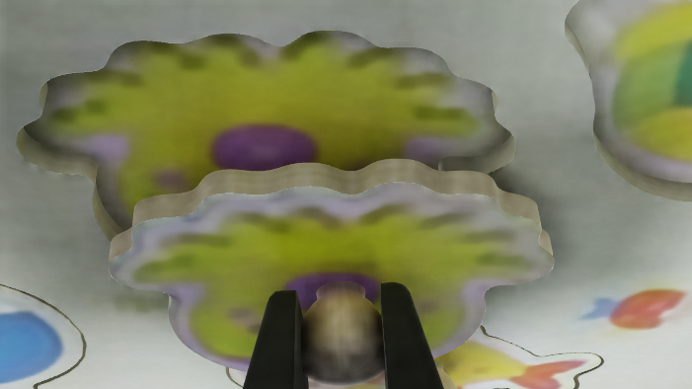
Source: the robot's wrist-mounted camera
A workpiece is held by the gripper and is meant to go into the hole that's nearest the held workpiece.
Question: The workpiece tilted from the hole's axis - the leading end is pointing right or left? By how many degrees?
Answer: Left, 1 degree
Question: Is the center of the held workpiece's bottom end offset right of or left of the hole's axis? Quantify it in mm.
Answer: Right, 8.4 mm
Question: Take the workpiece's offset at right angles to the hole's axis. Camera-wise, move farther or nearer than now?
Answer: Nearer
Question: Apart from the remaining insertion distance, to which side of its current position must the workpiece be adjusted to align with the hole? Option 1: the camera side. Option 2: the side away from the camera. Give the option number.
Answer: 1
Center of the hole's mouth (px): (272, 177)
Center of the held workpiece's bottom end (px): (333, 271)
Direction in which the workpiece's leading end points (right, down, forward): [-0.06, -0.83, 0.55]
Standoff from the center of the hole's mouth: 5.4 mm
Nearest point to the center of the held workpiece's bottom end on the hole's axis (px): (271, 211)
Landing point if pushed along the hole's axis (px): (333, 238)
